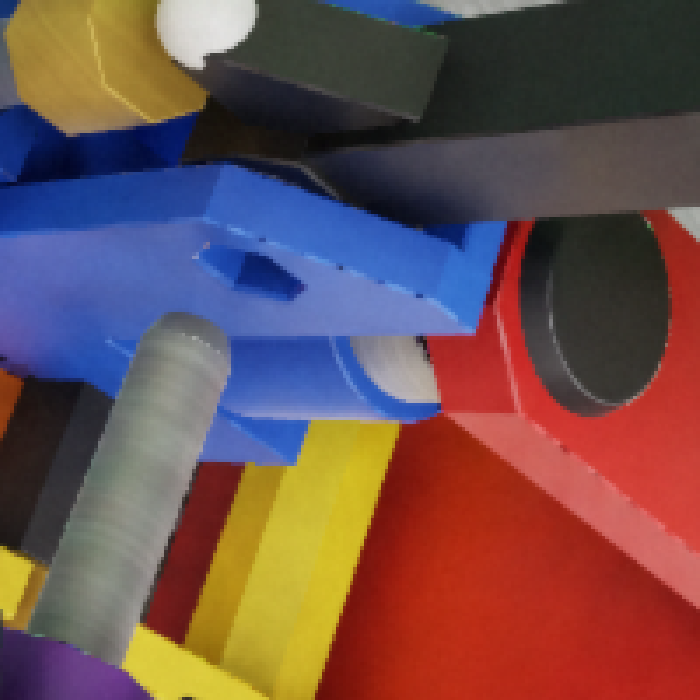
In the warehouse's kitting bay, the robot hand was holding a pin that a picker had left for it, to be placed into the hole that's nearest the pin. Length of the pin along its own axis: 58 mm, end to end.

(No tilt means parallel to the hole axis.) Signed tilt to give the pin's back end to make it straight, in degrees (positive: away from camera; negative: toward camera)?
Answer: +5°

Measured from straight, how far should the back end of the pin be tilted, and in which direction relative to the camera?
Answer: 5°, away from the camera

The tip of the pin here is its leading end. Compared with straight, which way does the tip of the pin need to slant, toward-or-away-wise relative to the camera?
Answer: Toward the camera

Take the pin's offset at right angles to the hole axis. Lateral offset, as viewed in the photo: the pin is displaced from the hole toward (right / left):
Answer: Left

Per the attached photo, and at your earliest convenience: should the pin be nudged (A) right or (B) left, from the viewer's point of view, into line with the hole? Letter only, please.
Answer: A
